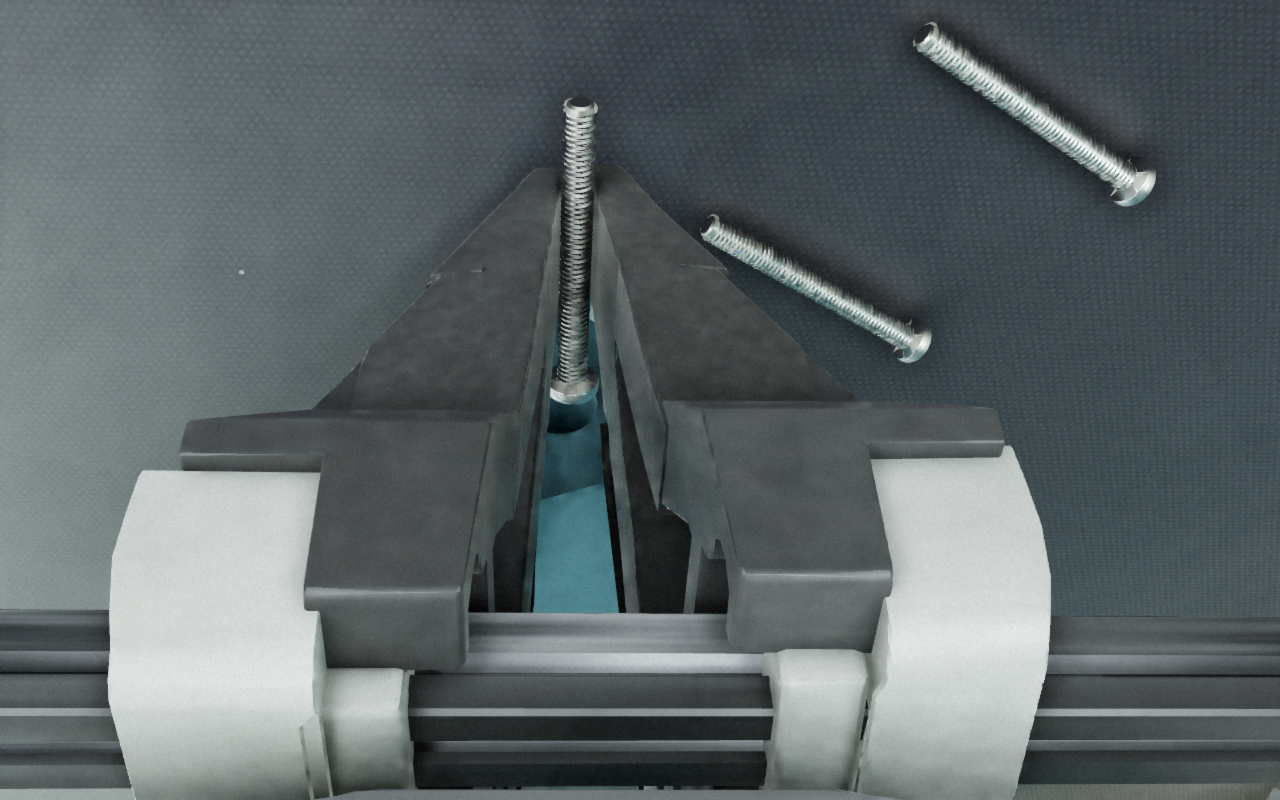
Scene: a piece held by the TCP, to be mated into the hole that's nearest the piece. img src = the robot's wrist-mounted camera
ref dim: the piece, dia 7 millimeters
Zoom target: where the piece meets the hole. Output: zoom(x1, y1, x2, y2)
zoom(440, 210, 730, 500)
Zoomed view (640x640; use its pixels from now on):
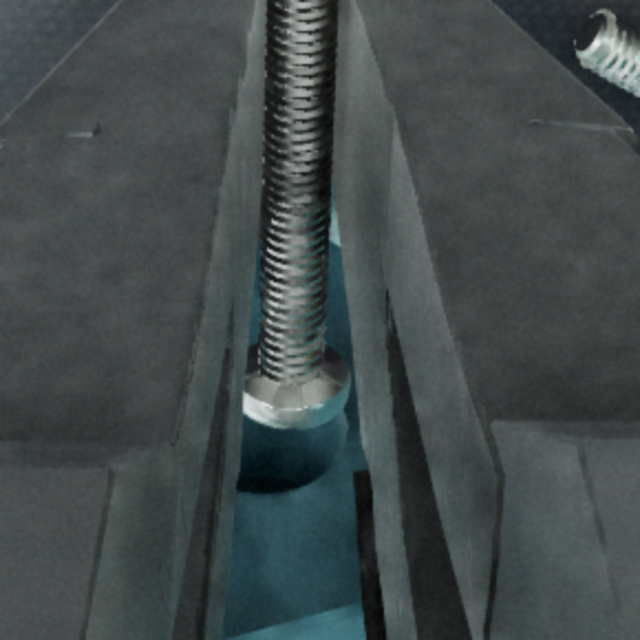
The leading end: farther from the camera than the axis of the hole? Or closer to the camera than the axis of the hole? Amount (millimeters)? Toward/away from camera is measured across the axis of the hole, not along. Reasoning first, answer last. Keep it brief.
Leading end at [289, 407], hole at [263, 426]
Gap along the axis ≈ 2.4 mm
Pushed straight in, it lands at [289, 431]
Its miss has a component of 4.2 px closer to the camera
Scale that way ≈ 13.19 px/mm
Offset = 4.2 / 13.19 = 0.3 mm
Final answer: Closer, 0.3 mm
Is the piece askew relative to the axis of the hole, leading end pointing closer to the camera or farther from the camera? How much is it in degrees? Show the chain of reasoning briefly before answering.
Leading end at [289, 407]
20 mm back along its center line: [298, 126]
If it were straight, that would be at [296, 181]
The difference has a component of 61.0 px farther from the camera
At about 13.42 px/mm, that's 61.0 / 13.42 = 4.5 mm
Its back end leans asin(4.5 / 20) = 13° that way, so its leading end points closer to the camera
Final answer: Closer, 13 degrees
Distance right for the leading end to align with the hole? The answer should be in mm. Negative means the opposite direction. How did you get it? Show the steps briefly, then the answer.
Leading end at [289, 407], hole at [263, 426]
Gap along the axis ≈ 2.4 mm
Pushed straight in, it lands at [289, 431]
Its miss has a component of 25.6 px right
Scale that way ≈ 16.71 px/mm
Offset = 25.6 / 16.71 = 1.5 mm
Final answer: -1.5
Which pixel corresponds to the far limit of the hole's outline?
[265, 361]
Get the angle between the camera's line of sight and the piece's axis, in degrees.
51 degrees
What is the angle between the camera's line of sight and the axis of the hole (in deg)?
38 degrees
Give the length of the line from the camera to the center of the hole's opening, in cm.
20.2 cm
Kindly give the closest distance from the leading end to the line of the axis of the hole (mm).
1.6 mm
